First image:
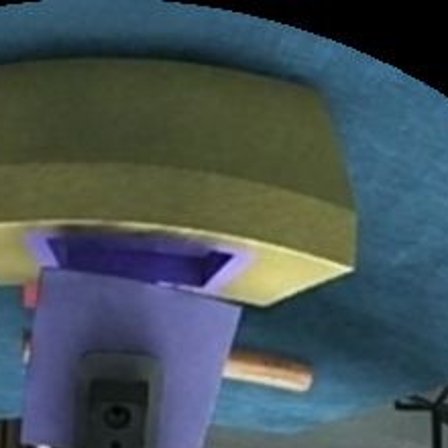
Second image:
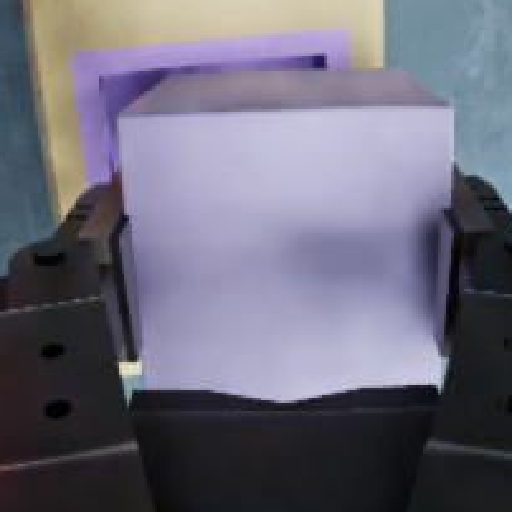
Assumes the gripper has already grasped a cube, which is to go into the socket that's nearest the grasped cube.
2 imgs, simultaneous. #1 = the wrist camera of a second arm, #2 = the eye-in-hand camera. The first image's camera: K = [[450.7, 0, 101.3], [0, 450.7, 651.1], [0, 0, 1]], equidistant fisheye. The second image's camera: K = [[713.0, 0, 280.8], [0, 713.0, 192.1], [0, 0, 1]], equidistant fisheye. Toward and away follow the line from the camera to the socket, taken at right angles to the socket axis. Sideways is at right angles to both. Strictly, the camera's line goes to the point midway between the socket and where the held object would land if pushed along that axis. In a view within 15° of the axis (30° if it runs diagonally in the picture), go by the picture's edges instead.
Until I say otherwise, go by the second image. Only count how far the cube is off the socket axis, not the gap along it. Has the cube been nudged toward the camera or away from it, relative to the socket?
Away from it

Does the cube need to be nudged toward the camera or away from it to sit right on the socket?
Toward it

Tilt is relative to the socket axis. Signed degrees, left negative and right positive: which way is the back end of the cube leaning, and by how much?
-9°

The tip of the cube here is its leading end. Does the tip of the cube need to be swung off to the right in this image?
No.

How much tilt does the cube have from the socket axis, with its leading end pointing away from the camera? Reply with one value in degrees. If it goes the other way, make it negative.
10
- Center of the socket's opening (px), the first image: [137, 263]
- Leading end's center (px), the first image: [139, 282]
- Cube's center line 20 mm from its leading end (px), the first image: [126, 342]
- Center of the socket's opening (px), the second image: [221, 171]
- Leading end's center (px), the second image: [288, 182]
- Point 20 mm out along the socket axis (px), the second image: [233, 205]
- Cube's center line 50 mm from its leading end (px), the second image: [288, 270]
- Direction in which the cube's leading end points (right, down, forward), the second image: [0.01, -0.28, 0.96]
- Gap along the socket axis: 10 mm
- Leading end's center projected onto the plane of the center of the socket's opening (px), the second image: [279, 167]
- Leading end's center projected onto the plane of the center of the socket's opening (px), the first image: [141, 253]

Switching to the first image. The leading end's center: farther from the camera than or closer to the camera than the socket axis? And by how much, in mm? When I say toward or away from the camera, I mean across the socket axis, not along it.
Closer, 14 mm

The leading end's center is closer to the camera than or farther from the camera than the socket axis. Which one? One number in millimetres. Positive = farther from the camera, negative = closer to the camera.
-14

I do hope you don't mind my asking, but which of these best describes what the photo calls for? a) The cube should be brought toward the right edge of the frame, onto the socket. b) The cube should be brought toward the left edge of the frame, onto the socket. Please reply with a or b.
b

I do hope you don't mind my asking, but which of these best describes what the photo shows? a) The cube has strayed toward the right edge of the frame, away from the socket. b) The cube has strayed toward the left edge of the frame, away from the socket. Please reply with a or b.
a
